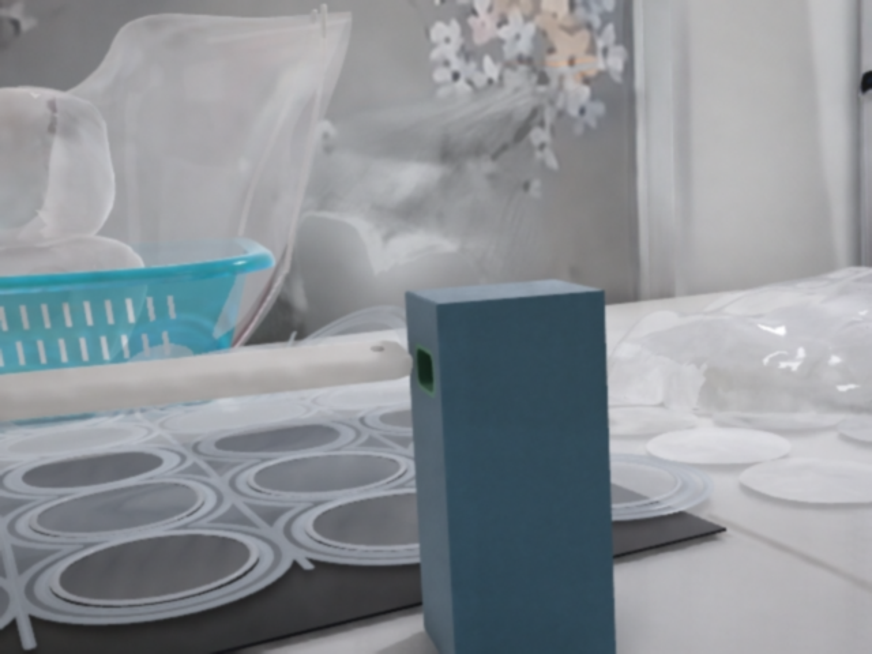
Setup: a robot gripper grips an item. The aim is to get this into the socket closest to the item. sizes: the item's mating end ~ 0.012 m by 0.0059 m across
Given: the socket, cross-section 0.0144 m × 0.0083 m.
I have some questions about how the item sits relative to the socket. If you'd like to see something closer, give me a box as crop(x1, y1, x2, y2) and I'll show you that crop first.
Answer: crop(220, 260, 490, 530)
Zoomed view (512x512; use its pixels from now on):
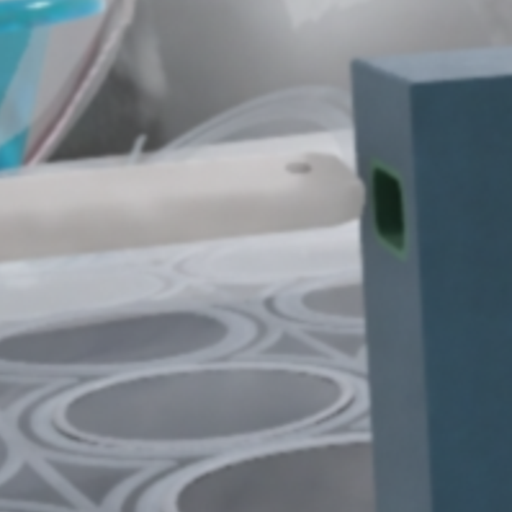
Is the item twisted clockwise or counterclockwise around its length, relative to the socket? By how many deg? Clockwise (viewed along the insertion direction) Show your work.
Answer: Across its leading end, its midline runs from [352, 204] to [355, 165]
Matched to the socket, that would run from [354, 206] to [353, 164]
So it's rolled about 15° clockwise
So: 15° clockwise
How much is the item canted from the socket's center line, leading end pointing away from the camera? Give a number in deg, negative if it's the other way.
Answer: 8
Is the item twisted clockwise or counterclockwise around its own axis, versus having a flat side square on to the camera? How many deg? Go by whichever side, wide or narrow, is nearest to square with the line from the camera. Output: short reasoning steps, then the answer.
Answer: Across its leading end, its midline runs from [352, 204] to [355, 165]
Square to the camera, that would run from [356, 206] to [351, 164]
So it's rolled about 25° clockwise
So: 25° clockwise
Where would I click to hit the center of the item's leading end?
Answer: [354, 185]
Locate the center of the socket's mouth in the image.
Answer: [388, 208]
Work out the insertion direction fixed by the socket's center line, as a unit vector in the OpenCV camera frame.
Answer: [0.97, -0.08, 0.24]
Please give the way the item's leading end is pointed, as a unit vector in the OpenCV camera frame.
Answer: [0.92, -0.08, 0.38]
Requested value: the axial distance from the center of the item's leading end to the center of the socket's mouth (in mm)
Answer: 3.5
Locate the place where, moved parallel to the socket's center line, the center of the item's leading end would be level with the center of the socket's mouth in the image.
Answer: [383, 182]
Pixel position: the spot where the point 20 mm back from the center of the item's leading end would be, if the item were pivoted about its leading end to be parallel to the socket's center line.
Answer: [182, 201]
